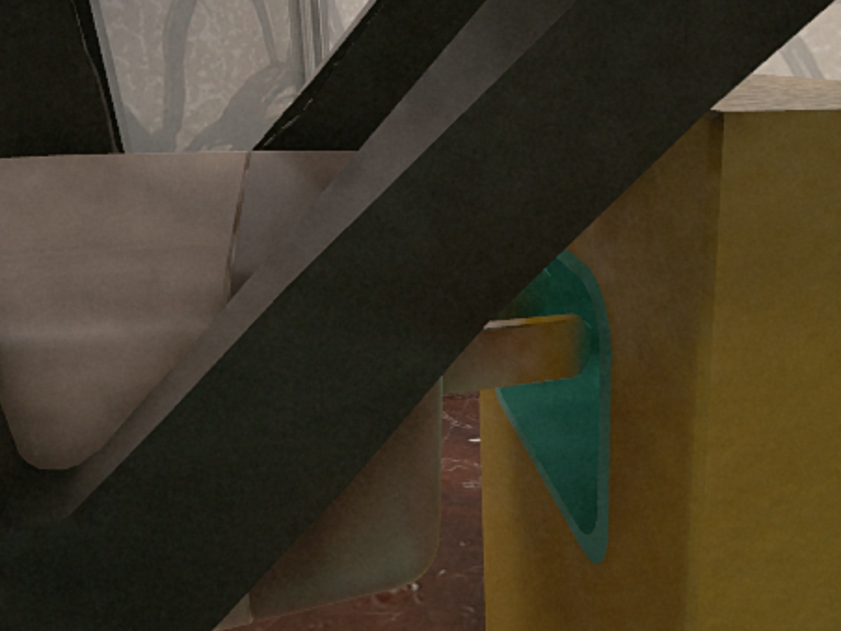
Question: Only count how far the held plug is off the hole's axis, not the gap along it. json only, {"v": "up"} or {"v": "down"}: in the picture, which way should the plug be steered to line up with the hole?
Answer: {"v": "down"}

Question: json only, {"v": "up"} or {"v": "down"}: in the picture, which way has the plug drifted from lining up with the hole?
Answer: {"v": "up"}

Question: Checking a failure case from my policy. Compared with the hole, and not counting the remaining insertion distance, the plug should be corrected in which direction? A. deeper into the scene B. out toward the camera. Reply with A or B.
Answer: A

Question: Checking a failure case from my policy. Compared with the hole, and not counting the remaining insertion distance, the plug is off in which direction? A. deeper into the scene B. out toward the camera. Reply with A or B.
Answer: B

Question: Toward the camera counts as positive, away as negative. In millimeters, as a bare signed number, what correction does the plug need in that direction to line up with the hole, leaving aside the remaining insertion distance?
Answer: -15.3

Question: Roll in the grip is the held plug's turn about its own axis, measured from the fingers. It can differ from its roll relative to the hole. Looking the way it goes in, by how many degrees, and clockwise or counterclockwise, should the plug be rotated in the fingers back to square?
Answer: It should be rotated 2° counterclockwise back to square.

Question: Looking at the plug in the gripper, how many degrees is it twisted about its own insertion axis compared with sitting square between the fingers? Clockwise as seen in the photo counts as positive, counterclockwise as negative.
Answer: 2°

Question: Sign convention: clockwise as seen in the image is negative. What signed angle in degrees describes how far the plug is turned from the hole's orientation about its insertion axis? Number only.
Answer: -7

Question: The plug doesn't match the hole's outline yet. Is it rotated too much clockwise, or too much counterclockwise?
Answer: It's rotated too much clockwise.

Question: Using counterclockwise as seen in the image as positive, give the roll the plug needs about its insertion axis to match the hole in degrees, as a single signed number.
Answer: 7

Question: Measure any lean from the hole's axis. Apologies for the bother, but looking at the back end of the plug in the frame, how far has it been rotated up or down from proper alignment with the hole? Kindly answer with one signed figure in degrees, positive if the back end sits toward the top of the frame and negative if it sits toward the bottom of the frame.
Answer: +2°

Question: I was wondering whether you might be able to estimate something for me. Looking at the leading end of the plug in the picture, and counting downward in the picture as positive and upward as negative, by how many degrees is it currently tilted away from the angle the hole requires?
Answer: +2°
